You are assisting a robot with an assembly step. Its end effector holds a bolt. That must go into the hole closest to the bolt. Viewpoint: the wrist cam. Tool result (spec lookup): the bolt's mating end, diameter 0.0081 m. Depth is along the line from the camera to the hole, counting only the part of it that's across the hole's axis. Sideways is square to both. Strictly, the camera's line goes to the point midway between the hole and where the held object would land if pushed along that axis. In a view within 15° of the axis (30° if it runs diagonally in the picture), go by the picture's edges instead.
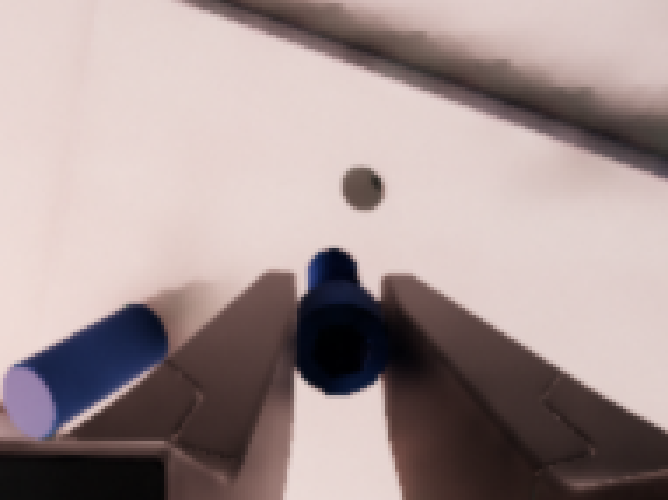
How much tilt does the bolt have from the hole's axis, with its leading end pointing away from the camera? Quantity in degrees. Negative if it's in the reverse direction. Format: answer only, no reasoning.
23
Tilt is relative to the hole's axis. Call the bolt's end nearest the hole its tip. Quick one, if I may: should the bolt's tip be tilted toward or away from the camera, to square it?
Toward
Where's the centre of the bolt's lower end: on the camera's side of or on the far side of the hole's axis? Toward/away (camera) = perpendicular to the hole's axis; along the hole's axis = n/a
camera's side
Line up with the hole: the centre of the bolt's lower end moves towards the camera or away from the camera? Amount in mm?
away, 4.0 mm
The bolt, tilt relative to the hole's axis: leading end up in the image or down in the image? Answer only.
up
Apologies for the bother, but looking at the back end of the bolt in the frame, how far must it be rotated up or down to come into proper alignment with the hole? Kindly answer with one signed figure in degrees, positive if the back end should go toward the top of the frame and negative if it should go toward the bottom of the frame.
+16°
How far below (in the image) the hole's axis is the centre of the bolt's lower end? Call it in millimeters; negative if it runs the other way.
9.5
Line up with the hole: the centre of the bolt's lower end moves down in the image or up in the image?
up
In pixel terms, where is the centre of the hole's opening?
(362, 188)
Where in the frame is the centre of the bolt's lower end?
(332, 270)
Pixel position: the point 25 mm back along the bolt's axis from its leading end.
(339, 338)
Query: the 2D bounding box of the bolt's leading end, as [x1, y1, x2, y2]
[307, 246, 357, 294]
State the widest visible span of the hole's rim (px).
46 px
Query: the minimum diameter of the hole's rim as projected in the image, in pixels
40 px
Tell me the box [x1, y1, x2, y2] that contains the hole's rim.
[341, 166, 383, 210]
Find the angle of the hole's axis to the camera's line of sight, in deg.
27 degrees
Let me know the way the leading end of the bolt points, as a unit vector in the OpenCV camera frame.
[0.02, -0.18, 0.98]
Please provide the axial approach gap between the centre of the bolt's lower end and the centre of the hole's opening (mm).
31.7 mm
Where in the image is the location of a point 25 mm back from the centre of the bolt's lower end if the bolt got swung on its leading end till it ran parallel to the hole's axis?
(250, 328)
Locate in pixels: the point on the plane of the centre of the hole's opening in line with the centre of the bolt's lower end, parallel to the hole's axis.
(403, 220)
